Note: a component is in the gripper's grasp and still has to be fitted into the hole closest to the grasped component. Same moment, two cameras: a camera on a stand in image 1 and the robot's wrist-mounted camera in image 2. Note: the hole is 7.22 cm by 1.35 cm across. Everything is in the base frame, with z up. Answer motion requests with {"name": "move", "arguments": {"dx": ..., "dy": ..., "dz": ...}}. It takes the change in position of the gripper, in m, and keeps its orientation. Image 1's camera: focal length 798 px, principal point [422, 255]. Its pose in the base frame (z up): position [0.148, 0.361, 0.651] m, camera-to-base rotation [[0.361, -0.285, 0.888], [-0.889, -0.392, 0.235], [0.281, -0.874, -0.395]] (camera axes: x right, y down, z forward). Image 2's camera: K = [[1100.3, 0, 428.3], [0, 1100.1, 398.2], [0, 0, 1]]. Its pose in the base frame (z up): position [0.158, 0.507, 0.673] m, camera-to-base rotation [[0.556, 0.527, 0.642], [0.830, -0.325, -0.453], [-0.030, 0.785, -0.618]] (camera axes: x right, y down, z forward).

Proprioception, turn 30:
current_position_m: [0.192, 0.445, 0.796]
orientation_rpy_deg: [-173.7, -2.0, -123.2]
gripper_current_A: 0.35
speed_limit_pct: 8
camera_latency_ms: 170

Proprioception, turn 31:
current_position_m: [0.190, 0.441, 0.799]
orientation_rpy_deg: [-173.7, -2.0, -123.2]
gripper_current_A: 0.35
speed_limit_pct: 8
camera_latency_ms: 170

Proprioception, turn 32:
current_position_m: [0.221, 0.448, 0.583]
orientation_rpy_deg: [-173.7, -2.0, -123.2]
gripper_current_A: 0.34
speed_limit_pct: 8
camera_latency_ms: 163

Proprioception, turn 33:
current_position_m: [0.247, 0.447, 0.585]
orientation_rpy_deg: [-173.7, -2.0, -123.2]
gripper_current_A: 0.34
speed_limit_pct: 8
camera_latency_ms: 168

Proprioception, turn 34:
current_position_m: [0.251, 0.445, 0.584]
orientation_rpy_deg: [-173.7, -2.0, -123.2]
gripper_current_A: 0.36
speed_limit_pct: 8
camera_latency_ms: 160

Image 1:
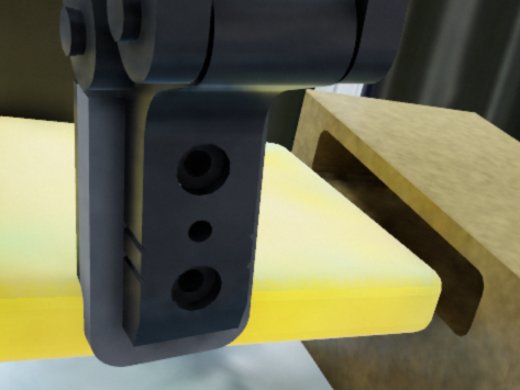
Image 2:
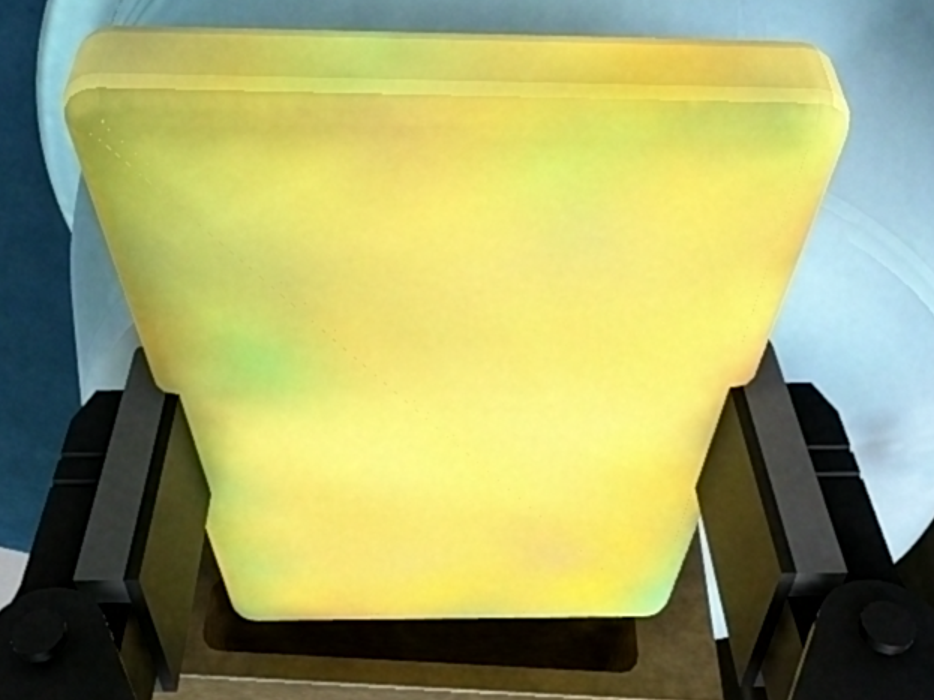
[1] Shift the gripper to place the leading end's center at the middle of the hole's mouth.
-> {"name": "move", "arguments": {"dx": 0.002, "dy": -0.006, "dz": 0.004}}
